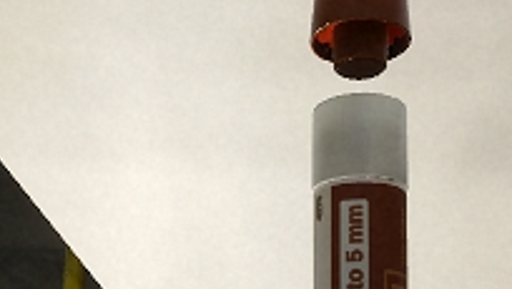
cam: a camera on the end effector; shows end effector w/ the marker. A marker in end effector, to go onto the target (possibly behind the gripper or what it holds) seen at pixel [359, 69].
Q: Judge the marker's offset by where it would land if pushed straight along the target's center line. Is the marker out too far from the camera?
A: Yes
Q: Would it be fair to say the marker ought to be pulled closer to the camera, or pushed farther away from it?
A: pulled
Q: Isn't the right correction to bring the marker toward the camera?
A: Yes
